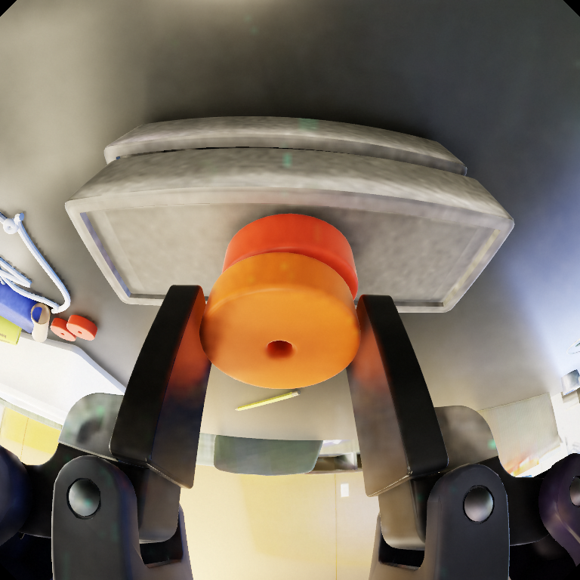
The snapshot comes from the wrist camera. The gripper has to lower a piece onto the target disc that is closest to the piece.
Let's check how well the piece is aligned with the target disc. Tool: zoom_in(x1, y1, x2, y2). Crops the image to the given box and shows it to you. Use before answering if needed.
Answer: zoom_in(80, 140, 380, 440)
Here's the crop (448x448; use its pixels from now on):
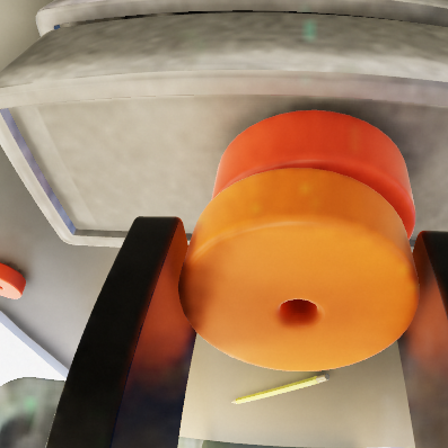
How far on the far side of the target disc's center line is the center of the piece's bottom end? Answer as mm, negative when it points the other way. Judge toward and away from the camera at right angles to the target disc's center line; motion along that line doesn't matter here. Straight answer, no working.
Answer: +0.3
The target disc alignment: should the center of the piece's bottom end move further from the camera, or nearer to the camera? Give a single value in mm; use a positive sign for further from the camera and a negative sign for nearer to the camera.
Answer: -0.3
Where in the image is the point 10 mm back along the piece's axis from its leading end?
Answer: (298, 306)
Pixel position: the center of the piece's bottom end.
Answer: (300, 256)
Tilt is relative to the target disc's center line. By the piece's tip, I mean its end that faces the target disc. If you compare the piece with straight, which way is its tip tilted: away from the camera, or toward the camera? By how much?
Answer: Away from the camera, 13 degrees
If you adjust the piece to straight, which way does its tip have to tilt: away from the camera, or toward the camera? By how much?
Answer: Toward the camera, 13 degrees
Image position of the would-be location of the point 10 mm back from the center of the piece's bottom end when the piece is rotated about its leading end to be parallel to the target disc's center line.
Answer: (298, 314)
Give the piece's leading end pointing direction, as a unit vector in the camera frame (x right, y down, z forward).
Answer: [-0.01, -0.64, 0.77]
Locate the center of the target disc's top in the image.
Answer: (312, 235)
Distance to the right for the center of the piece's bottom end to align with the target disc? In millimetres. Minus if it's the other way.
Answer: +1.9
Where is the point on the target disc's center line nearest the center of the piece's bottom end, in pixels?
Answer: (312, 255)
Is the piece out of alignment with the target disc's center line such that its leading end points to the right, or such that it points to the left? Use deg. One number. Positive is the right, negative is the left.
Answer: 0
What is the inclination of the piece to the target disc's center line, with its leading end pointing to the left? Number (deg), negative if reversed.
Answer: 0
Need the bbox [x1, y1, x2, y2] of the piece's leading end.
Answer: [193, 164, 406, 320]
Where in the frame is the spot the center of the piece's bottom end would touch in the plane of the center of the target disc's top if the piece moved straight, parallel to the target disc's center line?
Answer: (300, 236)
